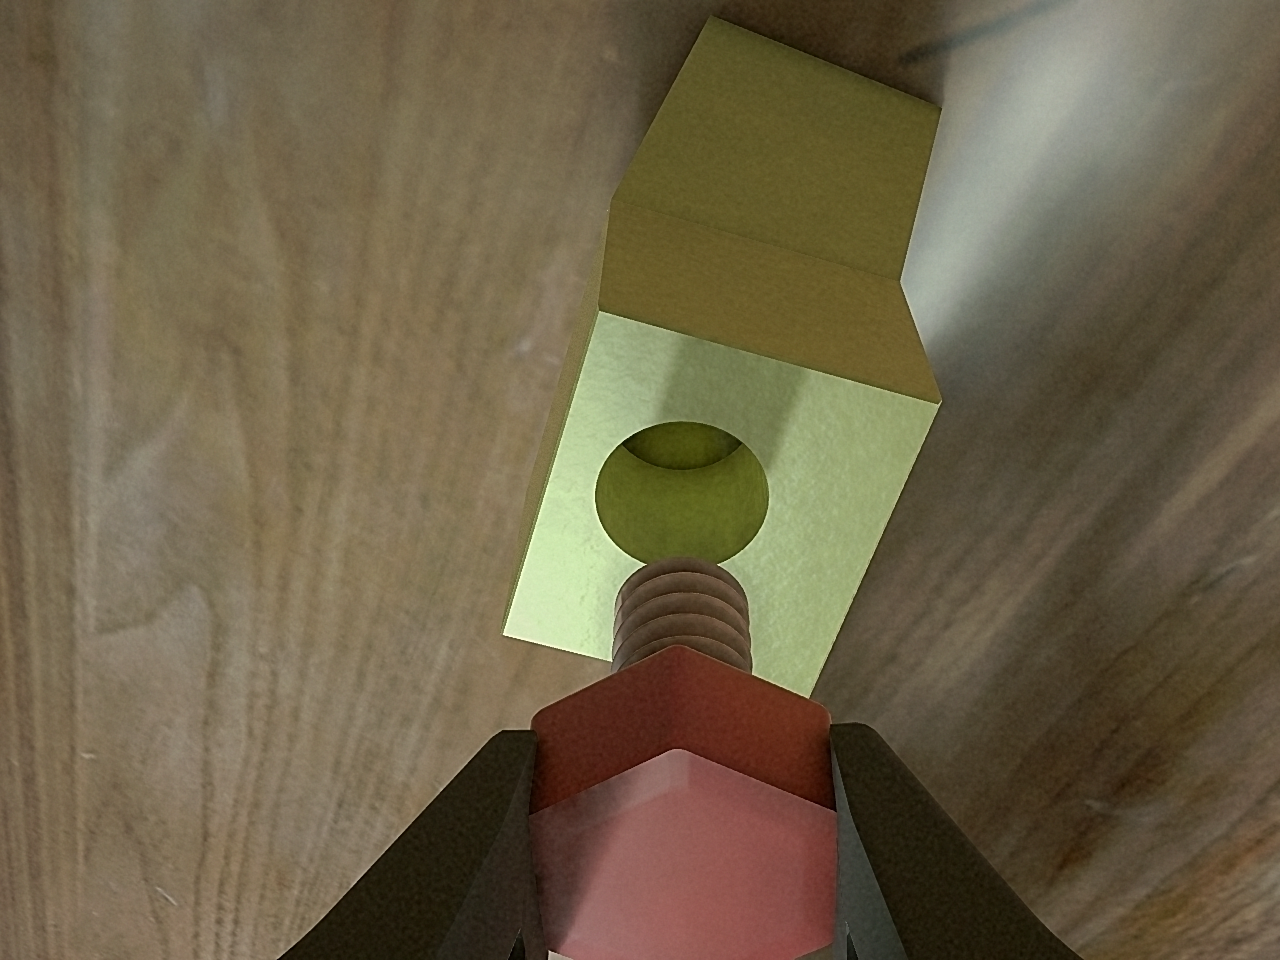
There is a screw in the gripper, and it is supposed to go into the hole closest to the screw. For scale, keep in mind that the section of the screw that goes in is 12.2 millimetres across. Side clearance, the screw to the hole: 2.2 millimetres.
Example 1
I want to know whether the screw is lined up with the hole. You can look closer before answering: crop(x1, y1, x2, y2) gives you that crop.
crop(300, 170, 1090, 960)
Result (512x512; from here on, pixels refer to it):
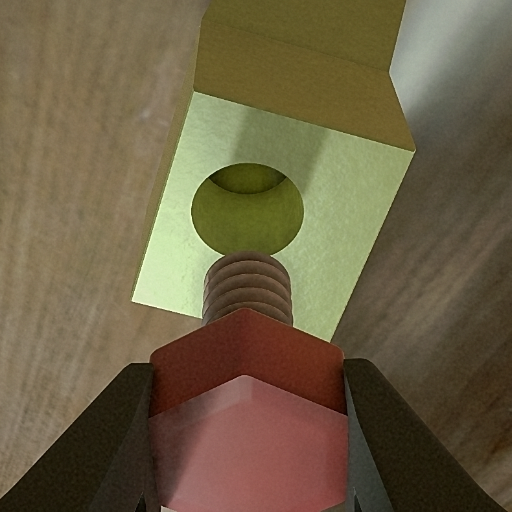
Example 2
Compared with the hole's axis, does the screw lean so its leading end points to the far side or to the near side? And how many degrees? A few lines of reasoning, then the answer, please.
Leading end at (247, 282)
30 mm back along its center line: (248, 440)
If it were straight, that would be at (247, 436)
The difference has a component of 4.4 px to the far side
At about 6.53 px/mm, that's 4.4 / 6.53 = 0.7 mm
Its back end leans asin(0.7 / 30) = 1° that way, so its leading end points to the near side
Final answer: 1 deg to the near side
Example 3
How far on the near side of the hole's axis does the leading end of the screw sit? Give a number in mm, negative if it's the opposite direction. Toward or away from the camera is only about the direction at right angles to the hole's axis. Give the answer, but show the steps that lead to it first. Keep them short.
Leading end at (247, 282), hole at (247, 212)
Gap along the axis ≈ 9.8 mm
Pushed straight in, it lands at (247, 244)
Its miss has a component of 31.7 px to the far side
Scale that way ≈ 5.72 px/mm
Offset = 31.7 / 5.72 = 5.5 mm
Final answer: -5.5
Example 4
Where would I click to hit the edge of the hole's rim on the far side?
(247, 259)
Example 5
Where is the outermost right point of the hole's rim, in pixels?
(304, 212)
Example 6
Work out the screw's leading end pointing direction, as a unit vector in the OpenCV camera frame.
[0.02, -0.52, 0.85]
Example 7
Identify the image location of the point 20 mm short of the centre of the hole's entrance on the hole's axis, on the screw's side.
(247, 292)
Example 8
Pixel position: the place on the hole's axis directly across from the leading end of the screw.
(247, 249)
